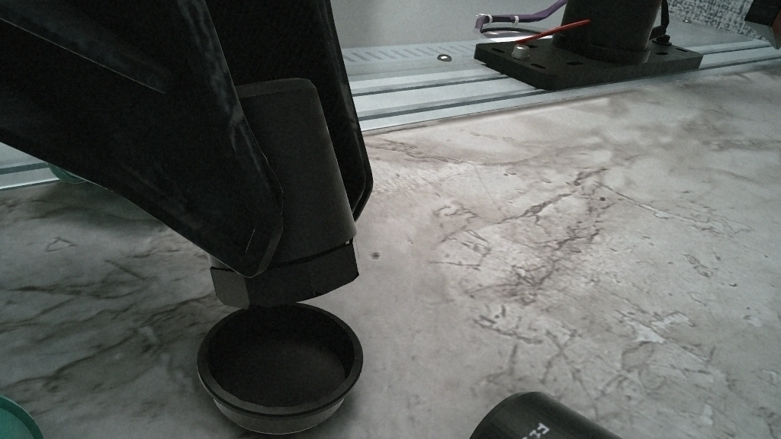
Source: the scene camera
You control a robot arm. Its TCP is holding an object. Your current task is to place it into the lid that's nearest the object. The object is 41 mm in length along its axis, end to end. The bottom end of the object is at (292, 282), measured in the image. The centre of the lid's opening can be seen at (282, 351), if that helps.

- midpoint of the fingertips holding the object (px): (334, 188)
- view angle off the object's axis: 75°
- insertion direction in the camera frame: [-0.13, 0.86, 0.50]
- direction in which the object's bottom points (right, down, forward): [0.17, 0.97, 0.19]
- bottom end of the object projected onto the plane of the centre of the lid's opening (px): (289, 346)
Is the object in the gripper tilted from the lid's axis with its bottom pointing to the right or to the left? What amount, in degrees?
15° right
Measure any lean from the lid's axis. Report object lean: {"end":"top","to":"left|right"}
{"end":"top","to":"left"}
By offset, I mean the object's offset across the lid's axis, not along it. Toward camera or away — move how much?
2 mm toward the camera.
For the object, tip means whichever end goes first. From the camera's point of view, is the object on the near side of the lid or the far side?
The far side.
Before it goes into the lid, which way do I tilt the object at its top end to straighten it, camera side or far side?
Camera side
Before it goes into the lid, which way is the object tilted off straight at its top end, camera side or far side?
Far side
